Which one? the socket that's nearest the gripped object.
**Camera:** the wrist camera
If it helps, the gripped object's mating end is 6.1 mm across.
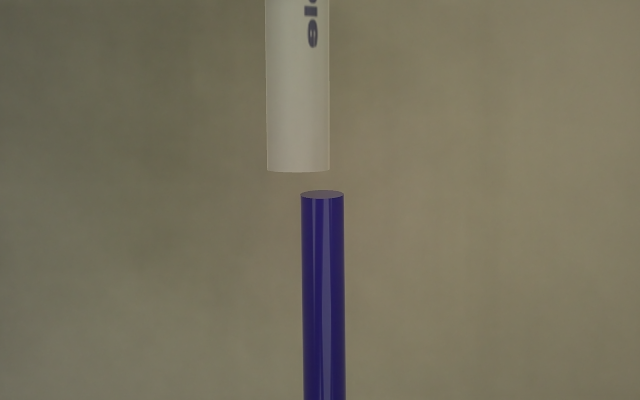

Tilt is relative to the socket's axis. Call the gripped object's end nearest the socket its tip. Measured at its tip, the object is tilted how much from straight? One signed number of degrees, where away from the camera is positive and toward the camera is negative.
-4°
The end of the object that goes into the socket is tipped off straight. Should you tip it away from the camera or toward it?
away
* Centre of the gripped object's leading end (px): (322, 194)
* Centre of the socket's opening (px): (298, 169)
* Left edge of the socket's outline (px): (272, 169)
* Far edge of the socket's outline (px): (298, 167)
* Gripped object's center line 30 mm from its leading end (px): (324, 394)
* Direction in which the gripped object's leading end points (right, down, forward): [-0.01, -0.98, -0.21]
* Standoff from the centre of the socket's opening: 4 mm
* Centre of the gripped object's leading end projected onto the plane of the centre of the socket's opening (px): (322, 167)
